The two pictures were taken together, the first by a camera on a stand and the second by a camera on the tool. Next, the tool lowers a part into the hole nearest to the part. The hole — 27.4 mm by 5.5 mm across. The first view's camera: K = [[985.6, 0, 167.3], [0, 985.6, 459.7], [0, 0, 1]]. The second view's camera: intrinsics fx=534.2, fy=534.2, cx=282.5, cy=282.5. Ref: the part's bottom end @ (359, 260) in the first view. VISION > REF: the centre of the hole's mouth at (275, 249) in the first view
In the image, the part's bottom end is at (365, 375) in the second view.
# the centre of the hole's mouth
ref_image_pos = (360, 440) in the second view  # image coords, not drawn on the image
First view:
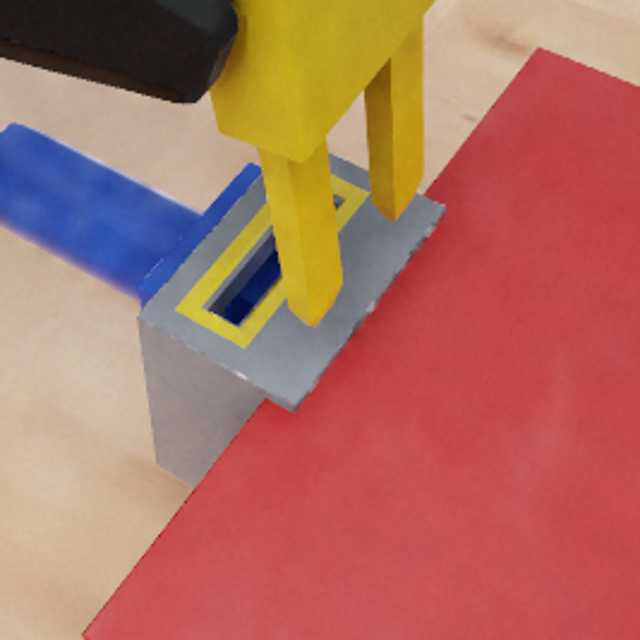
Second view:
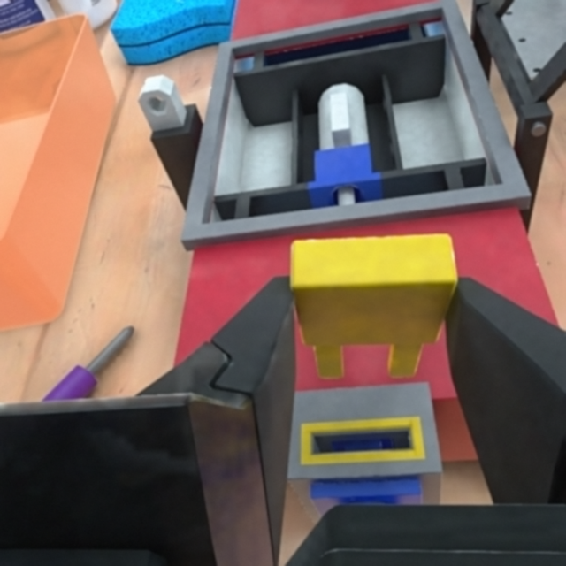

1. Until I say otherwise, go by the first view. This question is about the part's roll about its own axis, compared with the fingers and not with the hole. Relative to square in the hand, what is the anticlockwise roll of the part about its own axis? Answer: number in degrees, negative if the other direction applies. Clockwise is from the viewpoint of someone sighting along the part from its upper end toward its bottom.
-1
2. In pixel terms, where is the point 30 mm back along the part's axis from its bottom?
(342, 77)
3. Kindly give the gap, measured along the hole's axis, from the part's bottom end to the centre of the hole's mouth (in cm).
1.08 cm
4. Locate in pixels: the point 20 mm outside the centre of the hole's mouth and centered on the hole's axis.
(282, 147)
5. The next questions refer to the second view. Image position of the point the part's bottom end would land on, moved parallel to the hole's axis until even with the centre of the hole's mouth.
(368, 392)
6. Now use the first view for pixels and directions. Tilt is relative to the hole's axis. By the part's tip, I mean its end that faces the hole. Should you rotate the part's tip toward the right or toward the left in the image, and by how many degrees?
Toward the left, 10°
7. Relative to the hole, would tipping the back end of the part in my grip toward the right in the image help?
Yes
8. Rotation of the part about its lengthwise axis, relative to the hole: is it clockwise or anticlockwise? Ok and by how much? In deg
clockwise, 1°
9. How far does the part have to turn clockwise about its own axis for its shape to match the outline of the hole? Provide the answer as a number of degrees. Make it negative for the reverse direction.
-1
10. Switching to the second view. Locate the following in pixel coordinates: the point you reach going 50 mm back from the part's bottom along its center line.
(369, 288)
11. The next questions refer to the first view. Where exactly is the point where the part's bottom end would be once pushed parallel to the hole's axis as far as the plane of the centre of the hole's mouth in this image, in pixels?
(350, 310)
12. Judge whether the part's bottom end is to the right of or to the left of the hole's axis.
right
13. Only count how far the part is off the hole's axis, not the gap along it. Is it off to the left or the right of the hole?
right
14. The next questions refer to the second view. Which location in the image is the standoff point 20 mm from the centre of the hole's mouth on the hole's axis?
(352, 410)
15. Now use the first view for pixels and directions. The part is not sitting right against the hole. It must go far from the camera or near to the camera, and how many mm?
Far from the camera, by 9.5 mm.
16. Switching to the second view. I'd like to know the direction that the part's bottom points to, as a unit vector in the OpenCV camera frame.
[0.12, 0.50, 0.86]
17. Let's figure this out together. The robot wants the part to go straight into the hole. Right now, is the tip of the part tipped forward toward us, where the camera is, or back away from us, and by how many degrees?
Back away from us, 9 degrees.
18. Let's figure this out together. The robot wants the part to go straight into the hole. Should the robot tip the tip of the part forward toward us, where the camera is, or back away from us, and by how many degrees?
Forward toward us, 9 degrees.
